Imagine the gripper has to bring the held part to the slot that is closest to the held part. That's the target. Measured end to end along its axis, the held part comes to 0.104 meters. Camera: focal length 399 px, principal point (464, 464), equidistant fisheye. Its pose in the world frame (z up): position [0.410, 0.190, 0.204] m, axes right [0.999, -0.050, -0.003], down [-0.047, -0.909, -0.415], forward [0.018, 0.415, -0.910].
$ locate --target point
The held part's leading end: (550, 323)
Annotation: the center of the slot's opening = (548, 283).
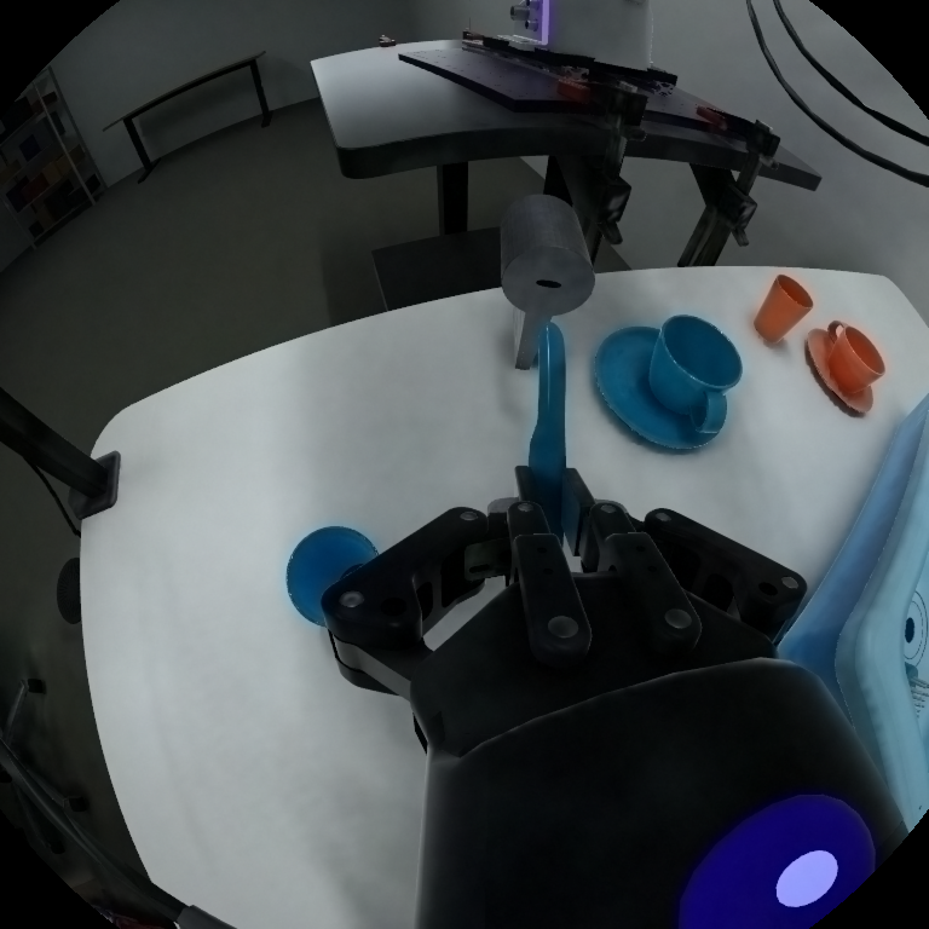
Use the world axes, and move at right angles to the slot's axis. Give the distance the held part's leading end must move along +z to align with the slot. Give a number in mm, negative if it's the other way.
-4.6

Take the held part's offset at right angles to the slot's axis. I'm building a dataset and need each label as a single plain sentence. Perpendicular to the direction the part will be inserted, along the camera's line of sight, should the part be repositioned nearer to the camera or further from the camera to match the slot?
It should be repositioned further from the camera.

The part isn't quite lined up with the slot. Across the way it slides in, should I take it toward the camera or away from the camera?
away

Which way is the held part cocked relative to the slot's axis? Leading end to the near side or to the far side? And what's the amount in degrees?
22 degrees to the near side

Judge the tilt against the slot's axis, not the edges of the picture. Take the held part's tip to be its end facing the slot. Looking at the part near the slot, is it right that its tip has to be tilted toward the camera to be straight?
No

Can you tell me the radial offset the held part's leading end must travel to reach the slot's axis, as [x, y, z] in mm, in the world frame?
[2.6, -0.3, -4.6]

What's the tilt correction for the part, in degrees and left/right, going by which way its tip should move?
5° left

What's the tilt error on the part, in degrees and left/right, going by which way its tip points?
5° right

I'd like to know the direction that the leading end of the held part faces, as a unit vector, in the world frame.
[0.08, 0.92, 0.38]

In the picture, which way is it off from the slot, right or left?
left

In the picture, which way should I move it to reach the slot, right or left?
right

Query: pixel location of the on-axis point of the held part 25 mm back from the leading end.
(551, 376)

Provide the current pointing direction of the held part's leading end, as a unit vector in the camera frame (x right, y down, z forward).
[0.04, -1.00, 0.03]

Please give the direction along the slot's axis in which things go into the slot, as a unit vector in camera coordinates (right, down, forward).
[0.05, -0.91, 0.41]

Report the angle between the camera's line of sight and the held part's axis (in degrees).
68

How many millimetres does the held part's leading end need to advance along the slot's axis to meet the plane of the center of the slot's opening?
33.7 mm

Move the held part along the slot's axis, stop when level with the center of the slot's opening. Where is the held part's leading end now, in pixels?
(544, 276)
